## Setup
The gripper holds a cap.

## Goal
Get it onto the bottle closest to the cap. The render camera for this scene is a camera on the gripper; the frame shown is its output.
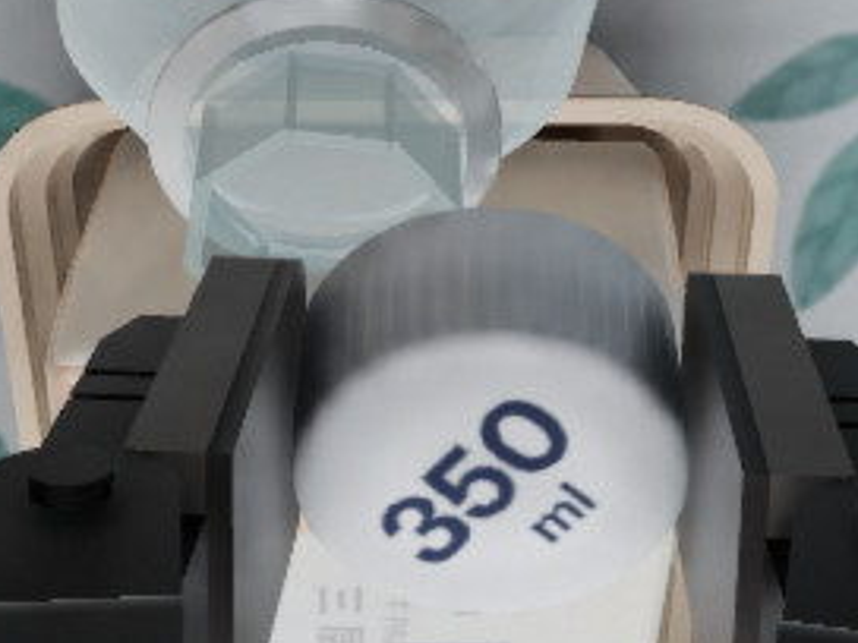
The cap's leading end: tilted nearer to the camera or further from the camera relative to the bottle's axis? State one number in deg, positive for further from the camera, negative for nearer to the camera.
0
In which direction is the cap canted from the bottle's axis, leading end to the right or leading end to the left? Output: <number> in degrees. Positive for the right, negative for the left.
+1
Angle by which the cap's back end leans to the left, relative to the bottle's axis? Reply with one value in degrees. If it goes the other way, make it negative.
+1
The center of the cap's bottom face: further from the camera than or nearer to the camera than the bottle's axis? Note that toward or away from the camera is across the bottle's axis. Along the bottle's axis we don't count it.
Nearer
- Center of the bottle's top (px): (322, 240)
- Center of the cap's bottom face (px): (486, 350)
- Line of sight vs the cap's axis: 43°
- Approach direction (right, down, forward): [-0.02, -0.57, 0.82]
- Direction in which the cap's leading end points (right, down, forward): [0.00, -0.56, 0.83]
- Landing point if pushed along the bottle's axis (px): (478, 227)
